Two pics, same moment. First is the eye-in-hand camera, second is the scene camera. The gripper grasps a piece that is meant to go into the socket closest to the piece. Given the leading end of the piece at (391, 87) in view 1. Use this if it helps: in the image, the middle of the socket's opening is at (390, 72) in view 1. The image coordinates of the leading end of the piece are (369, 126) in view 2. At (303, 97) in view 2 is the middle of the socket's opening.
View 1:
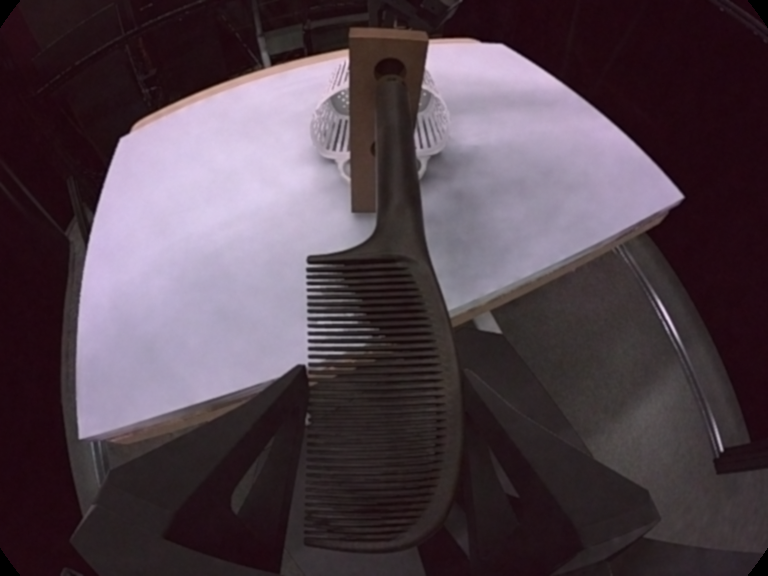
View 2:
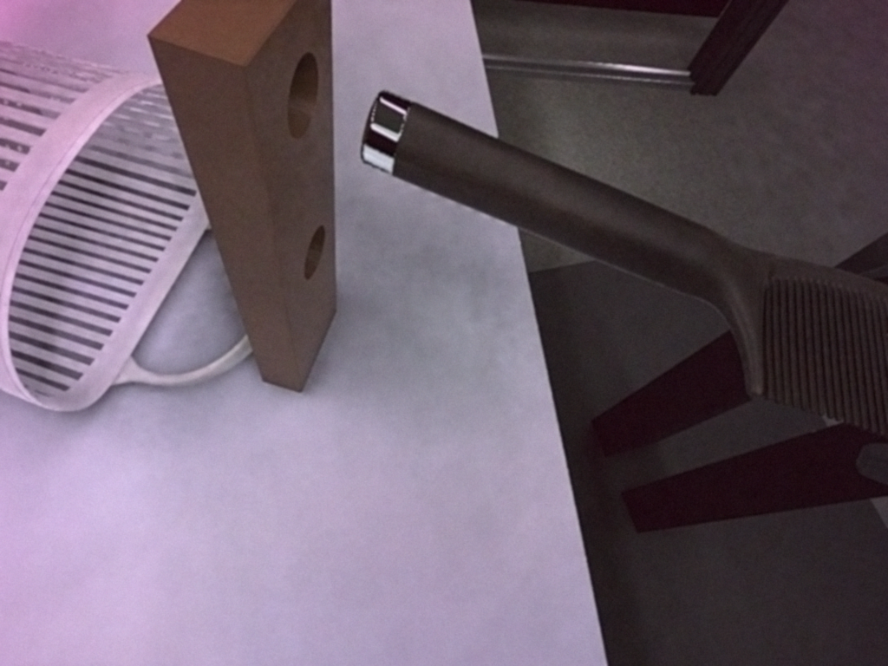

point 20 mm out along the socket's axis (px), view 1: (391, 85)
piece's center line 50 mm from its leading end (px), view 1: (395, 140)
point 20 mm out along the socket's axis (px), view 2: (380, 121)
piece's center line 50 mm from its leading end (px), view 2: (551, 195)
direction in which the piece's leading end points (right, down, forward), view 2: [-0.94, -0.33, -0.10]
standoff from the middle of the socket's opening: 17.3 mm
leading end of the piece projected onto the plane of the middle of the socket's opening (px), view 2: (304, 105)
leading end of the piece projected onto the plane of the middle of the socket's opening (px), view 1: (389, 75)
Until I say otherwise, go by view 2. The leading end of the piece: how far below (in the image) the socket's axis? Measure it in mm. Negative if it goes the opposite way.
1.8
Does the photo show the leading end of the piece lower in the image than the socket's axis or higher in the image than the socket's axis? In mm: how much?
lower, 1.8 mm
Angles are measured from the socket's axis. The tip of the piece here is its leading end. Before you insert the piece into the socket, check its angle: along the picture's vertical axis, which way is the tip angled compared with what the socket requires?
Up
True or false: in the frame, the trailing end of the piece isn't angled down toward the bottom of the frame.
False
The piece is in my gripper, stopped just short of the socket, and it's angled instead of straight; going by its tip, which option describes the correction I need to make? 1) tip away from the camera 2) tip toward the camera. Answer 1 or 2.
1
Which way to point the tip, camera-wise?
Away from the camera.
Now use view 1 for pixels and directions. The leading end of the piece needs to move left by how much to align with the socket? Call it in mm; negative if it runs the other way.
-0.4
